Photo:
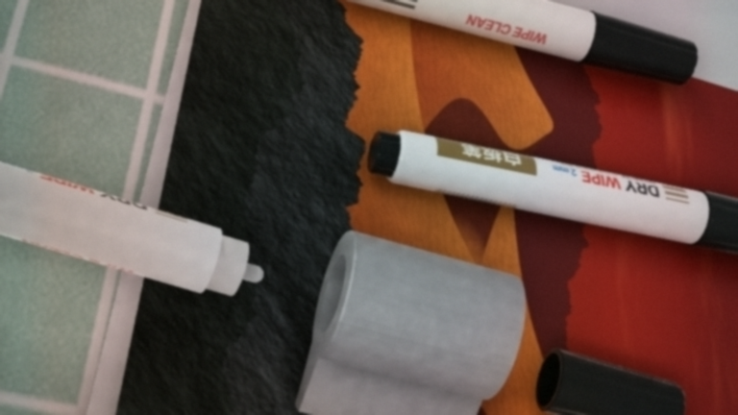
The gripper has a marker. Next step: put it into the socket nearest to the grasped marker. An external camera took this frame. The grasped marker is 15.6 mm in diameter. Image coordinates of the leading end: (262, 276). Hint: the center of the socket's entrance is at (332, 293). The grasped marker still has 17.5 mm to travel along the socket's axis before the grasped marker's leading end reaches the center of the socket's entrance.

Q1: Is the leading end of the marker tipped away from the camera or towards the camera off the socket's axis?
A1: Away
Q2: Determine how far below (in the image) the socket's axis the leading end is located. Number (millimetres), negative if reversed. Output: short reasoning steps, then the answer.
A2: Leading end at (262, 276), socket at (332, 293)
Gap along the axis ≈ 17.5 mm
Pushed straight in, it lands at (332, 294)
Its miss has a component of 1.1 px down in the image
Scale that way ≈ 4.17 px/mm
Offset = 1.1 / 4.17 = 0.3 mm
So: 0.3
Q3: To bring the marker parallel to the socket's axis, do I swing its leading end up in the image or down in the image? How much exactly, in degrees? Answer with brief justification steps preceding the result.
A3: Leading end at (262, 276)
50 mm back along its center line: (55, 214)
If it were straight, that would be at (52, 221)
The difference has a component of 7.3 px up in the image
At about 4.43 px/mm, that's 7.3 / 4.43 = 1.6 mm
Its tail end leans asin(1.6 / 50) = 2° that way, so its leading end points down in the image
So: Up, 2 degrees
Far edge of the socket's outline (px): (325, 291)
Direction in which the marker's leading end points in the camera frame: [0.91, 0.30, 0.31]
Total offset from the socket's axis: 0.4 mm
